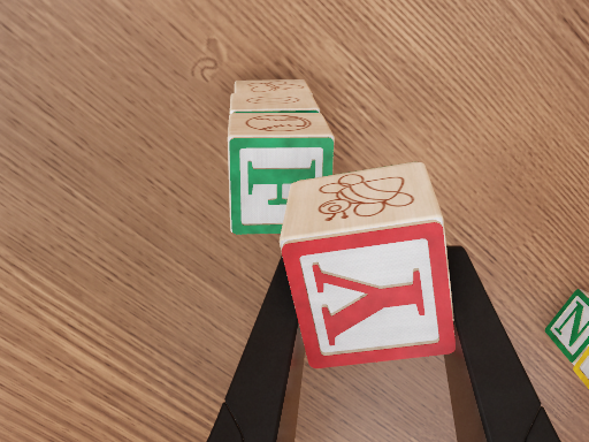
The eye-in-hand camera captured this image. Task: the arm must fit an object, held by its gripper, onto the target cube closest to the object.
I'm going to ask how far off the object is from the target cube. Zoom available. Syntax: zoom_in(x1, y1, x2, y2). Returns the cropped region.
zoom_in(130, 0, 470, 340)
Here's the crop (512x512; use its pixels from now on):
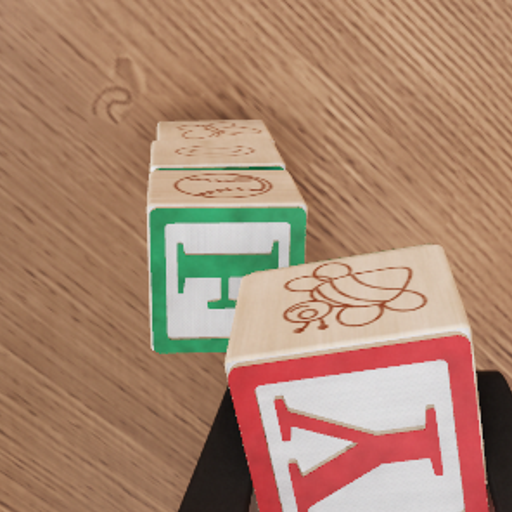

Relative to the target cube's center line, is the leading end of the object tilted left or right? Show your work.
Leading end at x=354, y=344
20 mm back along its center line: x=359, y=412
If it were straight, that would be at x=384, y=406
The difference has a component of 25.5 px left
At about 7.55 px/mm, that's 25.5 / 7.55 = 3.4 mm
Its rear end leans asin(3.4 / 20) = 10° that way, so its leading end points right
So: Right

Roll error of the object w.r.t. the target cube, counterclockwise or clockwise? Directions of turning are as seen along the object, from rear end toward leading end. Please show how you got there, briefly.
Across its leading end, its midline runs from x=261, y=357 to x=450, y=330
Matched to the target cube, that would run from x=259, y=339 to x=450, y=348
So it's rolled about 12° counterclockwise
So: Counterclockwise

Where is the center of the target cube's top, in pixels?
x=227, y=282

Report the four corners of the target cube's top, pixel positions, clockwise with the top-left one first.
x=148, y=208, x=307, y=206, x=301, y=350, x=152, y=354

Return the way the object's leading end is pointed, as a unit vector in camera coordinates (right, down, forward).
[0.07, -0.44, 0.89]

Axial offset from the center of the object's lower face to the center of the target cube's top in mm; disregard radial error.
34.1 mm

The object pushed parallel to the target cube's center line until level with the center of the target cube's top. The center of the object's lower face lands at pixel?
x=318, y=269

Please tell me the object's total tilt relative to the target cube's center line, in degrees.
10 deg
